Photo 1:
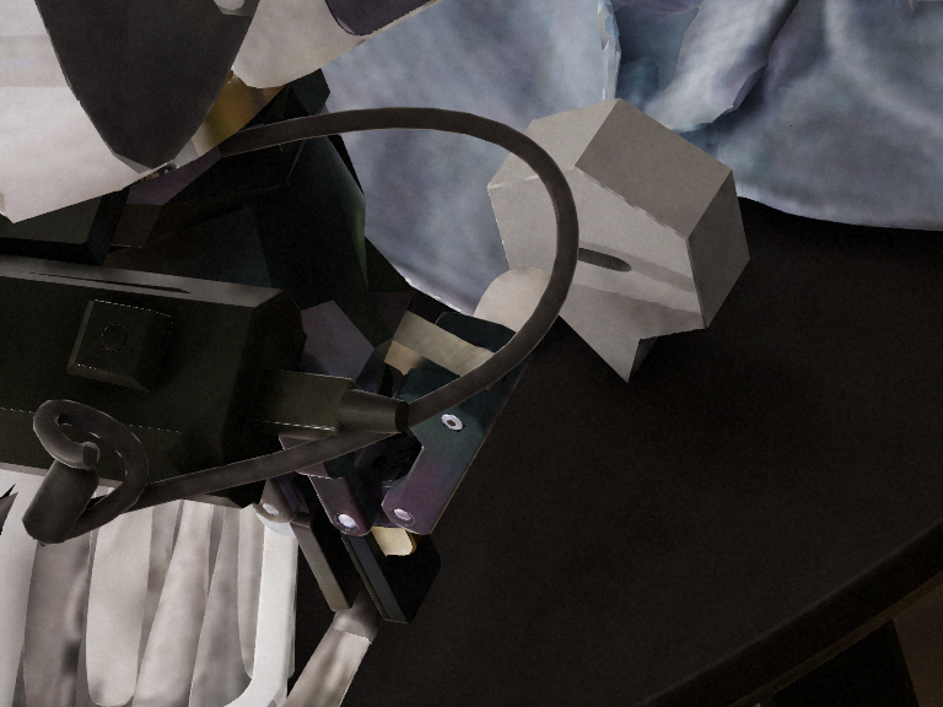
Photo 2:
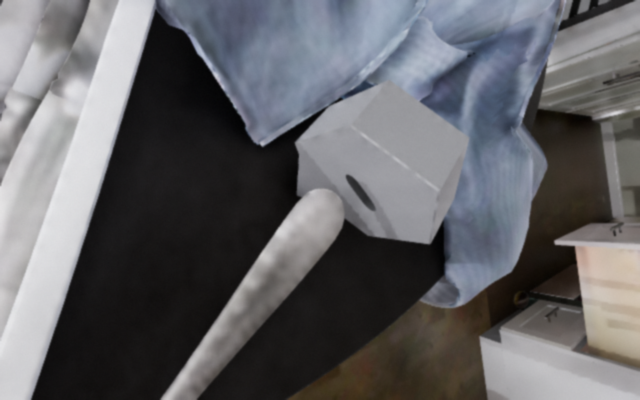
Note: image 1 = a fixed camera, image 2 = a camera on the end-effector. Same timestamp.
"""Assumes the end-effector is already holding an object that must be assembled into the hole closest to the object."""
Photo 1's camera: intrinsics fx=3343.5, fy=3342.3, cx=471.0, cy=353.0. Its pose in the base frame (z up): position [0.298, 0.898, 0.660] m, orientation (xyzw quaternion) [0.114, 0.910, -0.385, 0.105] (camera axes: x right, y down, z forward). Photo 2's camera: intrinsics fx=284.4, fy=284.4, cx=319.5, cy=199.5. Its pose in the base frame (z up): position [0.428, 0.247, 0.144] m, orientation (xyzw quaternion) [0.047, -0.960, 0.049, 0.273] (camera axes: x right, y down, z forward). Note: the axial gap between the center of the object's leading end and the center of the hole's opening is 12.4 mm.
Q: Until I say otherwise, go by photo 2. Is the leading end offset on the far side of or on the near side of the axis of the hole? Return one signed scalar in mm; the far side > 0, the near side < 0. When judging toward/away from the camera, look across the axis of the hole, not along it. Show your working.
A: Photo 2: leading end at (337, 195), hole at (361, 193)
Photo 1: leading end at (535, 269), hole at (596, 258)
Let g be the gap along the axis, d the offset away from photo 2's camera, and s the offset to the right in photo 2
s ≈ -7.1 mm
In photo 2 it looks 5.7 mm out along the axis: 0.86 g + 0.5 d + 0.02 s = 5.7
In photo 1 it looks -12.0 mm across the axis (right is positive): 0.89 d + 0.46 s = -12.0
Solving: g = 12.5 mm, d = -9.8 mm
Final answer: -9.8
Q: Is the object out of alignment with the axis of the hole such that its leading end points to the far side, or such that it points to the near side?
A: near side
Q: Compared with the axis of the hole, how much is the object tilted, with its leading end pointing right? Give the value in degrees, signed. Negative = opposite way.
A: 1
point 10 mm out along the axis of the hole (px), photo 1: (579, 284)
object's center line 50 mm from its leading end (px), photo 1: (460, 418)
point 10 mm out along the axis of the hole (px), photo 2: (348, 211)
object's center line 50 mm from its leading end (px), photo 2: (247, 312)
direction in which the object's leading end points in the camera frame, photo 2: [0.59, -0.75, 0.29]
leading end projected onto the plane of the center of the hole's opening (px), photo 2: (354, 172)
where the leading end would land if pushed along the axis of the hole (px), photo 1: (556, 237)
